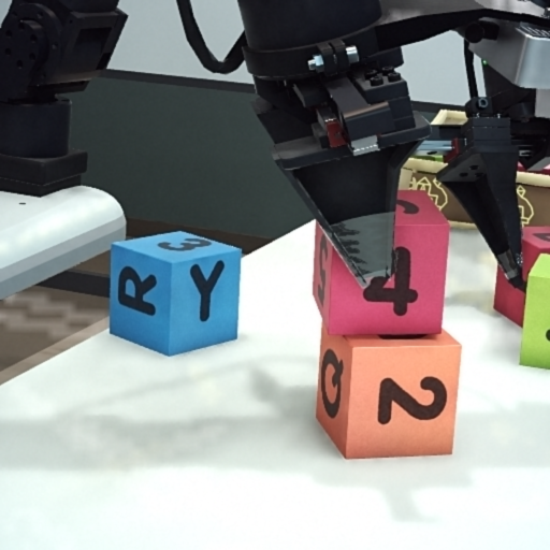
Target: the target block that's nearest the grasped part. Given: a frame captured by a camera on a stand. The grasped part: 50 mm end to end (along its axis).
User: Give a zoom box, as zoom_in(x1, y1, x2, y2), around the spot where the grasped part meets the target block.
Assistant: zoom_in(190, 170, 490, 470)
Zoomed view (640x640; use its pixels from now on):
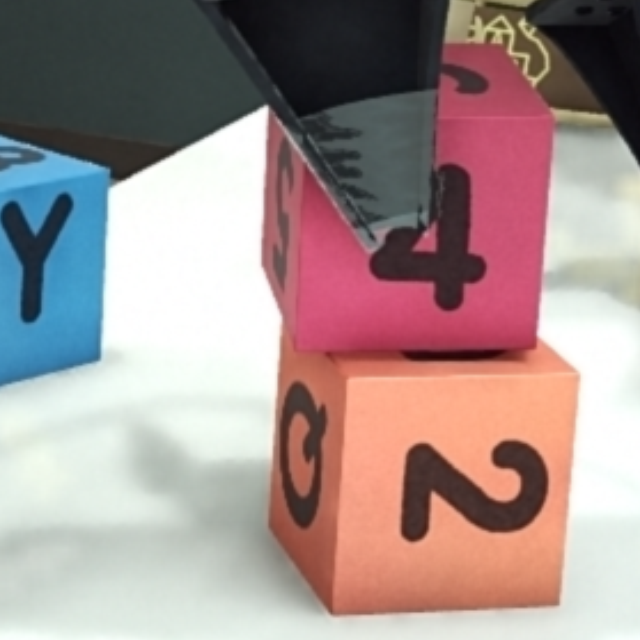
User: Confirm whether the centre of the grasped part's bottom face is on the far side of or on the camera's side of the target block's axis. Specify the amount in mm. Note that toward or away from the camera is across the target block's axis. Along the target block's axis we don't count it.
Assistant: 8 mm to the far side
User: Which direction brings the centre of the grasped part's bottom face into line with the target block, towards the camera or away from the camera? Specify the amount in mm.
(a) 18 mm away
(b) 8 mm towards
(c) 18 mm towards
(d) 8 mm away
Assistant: b
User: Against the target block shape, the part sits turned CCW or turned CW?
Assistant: CW
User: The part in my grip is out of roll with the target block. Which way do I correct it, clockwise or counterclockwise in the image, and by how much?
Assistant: Counterclockwise, by 6.5°.
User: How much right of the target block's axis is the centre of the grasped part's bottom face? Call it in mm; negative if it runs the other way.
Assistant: -7
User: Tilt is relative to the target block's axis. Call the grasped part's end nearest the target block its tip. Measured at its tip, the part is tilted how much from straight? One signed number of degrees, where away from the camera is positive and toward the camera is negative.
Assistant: +5.0°
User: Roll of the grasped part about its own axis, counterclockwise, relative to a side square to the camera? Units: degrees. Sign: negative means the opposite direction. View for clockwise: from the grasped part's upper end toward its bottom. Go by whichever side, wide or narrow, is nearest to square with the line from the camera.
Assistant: 11.7
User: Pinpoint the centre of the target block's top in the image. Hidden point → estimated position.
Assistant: [427, 337]
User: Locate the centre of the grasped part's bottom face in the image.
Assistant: [394, 305]
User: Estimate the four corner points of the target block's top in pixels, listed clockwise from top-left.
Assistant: [280, 304], [500, 300], [583, 372], [346, 378]
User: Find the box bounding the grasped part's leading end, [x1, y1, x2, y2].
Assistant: [260, 262, 537, 353]
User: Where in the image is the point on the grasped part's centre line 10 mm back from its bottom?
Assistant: [396, 261]
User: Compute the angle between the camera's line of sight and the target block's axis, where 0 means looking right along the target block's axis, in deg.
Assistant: 73.0
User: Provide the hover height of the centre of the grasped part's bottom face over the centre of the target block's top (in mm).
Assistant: 4
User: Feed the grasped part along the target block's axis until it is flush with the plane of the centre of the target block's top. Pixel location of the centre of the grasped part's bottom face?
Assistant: [392, 323]
